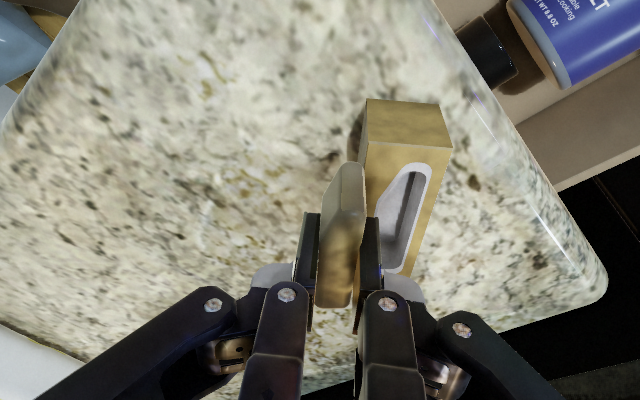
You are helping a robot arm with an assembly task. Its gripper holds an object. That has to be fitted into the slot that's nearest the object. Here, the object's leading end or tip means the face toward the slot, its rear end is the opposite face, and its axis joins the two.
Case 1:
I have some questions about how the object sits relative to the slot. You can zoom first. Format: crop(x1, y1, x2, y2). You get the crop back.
crop(230, 80, 470, 320)
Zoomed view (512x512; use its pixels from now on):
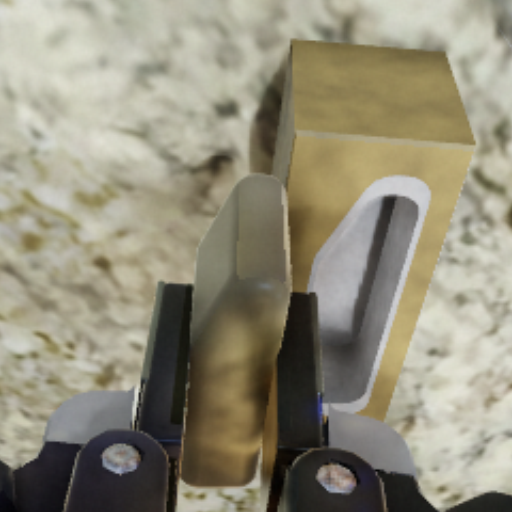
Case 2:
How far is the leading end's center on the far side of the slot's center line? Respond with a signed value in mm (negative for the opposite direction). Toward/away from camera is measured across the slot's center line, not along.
-9
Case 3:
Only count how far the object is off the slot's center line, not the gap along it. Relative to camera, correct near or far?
Far
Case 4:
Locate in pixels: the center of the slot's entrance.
x=347, y=311
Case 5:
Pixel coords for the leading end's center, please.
x=229, y=286
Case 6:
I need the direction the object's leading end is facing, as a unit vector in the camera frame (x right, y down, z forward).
[0.07, -0.66, 0.74]
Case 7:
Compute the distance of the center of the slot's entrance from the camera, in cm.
16.2 cm
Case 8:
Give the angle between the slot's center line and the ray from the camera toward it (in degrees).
45.0
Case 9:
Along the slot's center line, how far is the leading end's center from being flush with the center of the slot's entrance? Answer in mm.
2 mm
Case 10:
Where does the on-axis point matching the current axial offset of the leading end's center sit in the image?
x=347, y=318
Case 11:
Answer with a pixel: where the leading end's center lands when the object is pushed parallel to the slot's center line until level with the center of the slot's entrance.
x=230, y=279
